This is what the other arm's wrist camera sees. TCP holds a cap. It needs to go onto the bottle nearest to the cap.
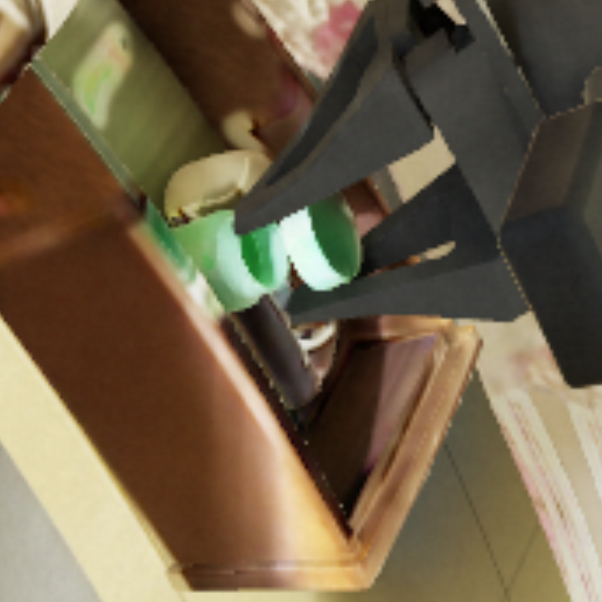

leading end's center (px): (307, 240)
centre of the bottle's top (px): (264, 249)
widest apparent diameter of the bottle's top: 86 px
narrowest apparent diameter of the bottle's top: 49 px
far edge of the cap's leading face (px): (329, 233)
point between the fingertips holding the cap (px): (262, 267)
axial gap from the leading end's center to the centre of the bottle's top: 18 mm
